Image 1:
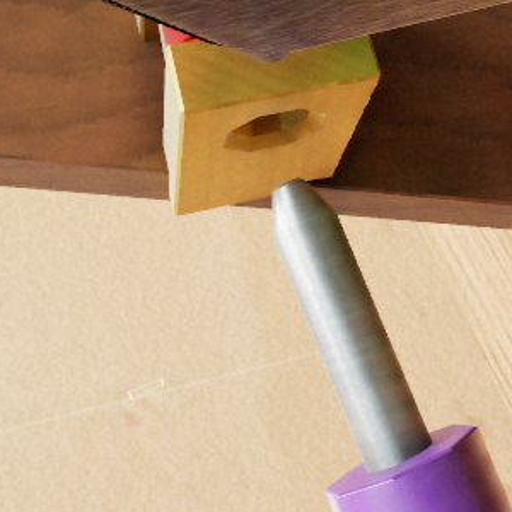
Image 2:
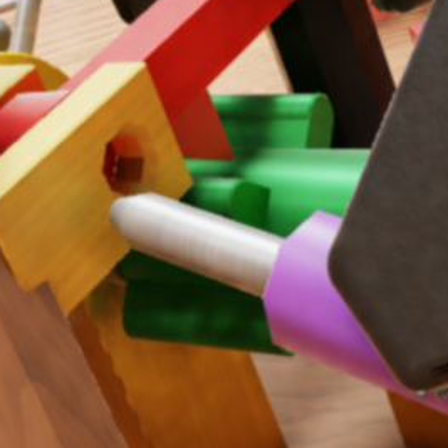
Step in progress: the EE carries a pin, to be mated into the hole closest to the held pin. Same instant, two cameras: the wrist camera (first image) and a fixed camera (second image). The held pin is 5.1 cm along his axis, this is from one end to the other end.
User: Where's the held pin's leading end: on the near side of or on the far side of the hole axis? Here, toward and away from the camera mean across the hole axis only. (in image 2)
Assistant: near side
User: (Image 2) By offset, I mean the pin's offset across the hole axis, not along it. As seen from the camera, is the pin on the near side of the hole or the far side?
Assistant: near
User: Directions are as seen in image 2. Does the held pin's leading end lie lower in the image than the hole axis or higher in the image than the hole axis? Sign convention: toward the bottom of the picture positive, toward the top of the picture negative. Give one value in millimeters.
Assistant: 5.1
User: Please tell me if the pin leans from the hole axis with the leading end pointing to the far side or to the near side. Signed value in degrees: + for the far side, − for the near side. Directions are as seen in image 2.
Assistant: 1
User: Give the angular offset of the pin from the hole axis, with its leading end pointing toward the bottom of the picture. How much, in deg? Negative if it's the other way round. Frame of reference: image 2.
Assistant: -13
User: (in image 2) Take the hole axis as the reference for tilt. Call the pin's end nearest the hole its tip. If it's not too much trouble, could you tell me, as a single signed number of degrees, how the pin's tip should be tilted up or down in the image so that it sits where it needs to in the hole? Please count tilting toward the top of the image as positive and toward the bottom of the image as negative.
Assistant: -13°
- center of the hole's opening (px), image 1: [274, 130]
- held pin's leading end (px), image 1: [287, 182]
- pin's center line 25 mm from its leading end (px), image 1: [400, 456]
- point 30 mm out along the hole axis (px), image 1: [371, 507]
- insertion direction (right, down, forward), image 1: [-0.27, -0.89, 0.37]
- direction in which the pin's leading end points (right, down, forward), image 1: [-0.39, -0.90, 0.18]
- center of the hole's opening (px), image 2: [130, 163]
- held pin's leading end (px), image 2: [116, 211]
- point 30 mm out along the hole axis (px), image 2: [370, 170]
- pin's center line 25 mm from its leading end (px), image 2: [308, 280]
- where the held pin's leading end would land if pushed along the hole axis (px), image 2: [97, 210]
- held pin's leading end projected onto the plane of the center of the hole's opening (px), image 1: [280, 155]
